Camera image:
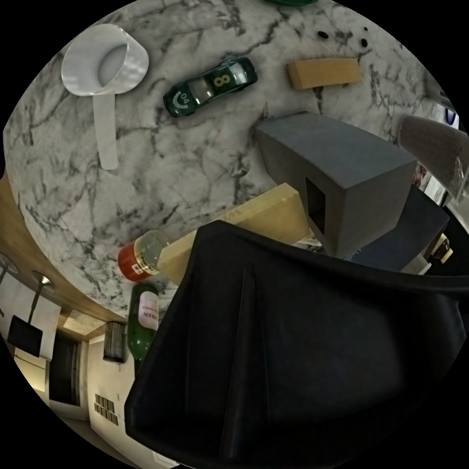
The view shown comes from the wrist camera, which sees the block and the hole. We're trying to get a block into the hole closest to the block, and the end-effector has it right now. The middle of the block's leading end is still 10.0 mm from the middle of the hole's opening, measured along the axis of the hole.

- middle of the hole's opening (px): (315, 206)
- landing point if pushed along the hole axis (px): (316, 201)

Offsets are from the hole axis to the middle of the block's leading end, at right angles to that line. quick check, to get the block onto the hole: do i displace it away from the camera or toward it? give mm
away from the camera, 4 mm

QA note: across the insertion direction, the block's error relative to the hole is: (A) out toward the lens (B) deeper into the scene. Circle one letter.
A

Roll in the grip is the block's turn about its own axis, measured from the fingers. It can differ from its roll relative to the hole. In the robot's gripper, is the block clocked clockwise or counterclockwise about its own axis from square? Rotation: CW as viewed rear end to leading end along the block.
counterclockwise
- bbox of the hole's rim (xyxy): [305, 176, 325, 235]

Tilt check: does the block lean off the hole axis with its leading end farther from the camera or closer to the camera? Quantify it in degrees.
closer, 3°

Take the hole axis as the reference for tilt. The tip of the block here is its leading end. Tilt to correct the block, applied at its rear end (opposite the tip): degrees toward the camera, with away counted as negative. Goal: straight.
3°
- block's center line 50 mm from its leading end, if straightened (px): (205, 247)

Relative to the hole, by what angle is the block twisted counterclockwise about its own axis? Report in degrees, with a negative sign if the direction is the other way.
13
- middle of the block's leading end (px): (299, 208)

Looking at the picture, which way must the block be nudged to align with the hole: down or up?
Down

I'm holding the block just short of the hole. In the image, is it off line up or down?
up

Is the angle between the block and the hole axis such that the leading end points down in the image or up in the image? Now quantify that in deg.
up, 5°

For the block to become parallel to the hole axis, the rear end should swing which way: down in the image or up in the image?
up
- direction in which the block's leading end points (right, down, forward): [0.88, -0.45, -0.15]
